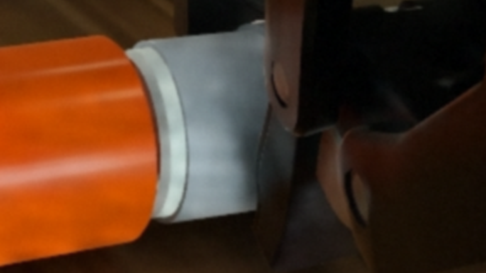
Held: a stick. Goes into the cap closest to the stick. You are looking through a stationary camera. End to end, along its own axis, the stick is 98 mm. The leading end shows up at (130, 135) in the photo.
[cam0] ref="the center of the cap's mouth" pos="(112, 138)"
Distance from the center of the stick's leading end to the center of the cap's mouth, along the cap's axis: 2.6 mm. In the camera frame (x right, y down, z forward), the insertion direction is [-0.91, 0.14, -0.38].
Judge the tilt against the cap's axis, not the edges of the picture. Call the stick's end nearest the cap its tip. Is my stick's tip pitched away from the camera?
Yes.

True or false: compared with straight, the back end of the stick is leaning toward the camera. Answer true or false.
true

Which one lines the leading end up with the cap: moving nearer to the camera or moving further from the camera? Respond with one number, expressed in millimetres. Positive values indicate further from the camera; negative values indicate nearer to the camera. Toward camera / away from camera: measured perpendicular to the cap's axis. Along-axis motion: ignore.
0.2
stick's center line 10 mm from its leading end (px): (200, 126)
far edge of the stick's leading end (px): (104, 139)
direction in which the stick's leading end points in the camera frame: [-0.94, 0.12, -0.32]
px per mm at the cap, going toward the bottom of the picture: 7.6
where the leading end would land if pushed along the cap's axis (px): (112, 138)
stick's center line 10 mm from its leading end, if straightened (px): (197, 124)
